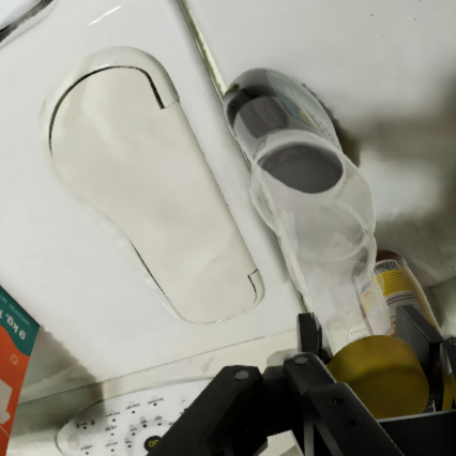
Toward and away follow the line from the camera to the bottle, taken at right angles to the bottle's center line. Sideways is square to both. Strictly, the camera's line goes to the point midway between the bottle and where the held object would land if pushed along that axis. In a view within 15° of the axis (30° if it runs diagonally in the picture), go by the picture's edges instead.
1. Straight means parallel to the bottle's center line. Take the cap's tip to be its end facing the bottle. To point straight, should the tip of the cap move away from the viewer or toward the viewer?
toward

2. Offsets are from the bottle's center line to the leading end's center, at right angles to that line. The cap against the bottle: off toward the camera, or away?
away

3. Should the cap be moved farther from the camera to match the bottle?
No
